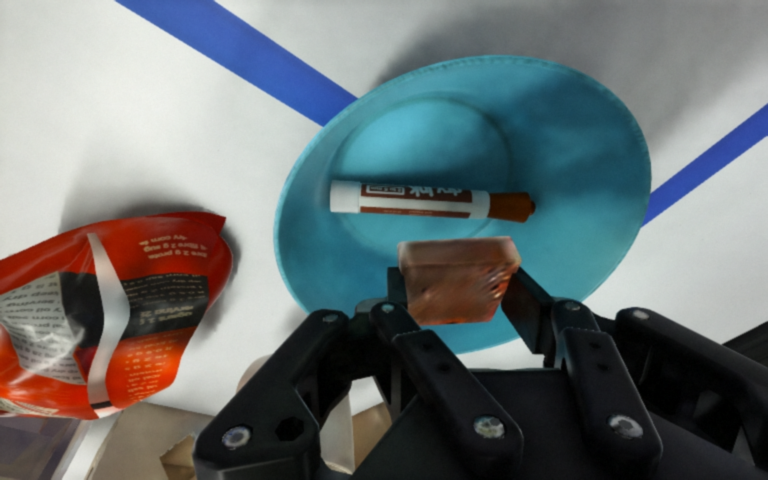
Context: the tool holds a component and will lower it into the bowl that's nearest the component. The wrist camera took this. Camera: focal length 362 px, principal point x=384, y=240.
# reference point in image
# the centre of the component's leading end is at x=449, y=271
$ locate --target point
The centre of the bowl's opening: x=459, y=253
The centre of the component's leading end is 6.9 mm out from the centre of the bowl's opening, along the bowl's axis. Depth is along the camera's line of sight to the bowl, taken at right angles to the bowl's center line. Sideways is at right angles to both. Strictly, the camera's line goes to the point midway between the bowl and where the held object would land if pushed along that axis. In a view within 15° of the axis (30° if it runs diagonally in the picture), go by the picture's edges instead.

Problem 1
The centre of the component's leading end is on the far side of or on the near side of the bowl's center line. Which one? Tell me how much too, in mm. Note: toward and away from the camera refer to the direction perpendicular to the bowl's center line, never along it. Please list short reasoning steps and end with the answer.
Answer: Leading end at x=449, y=271, bowl at x=459, y=253
Gap along the axis ≈ 6.9 mm
Pushed straight in, it lands at x=446, y=261
Its miss has a component of 3.7 px to the far side
Scale that way ≈ 1.44 px/mm
Offset = 3.7 / 1.44 = 2.6 mm
So: Far side, 2.6 mm

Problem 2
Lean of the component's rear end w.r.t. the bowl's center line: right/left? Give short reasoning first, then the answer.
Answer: Leading end at x=449, y=271
10 mm back along its center line: x=453, y=287
If it were straight, that would be at x=454, y=287
The difference has a component of 0.8 px left
At about 2.2 px/mm, that's 0.8 / 2.2 = 0.4 mm
Its rear end leans asin(0.4 / 10) = 2° that way, so its leading end points right
So: Left
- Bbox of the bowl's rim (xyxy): [279, 65, 645, 354]
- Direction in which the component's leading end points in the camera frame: [-0.05, -0.67, 0.74]
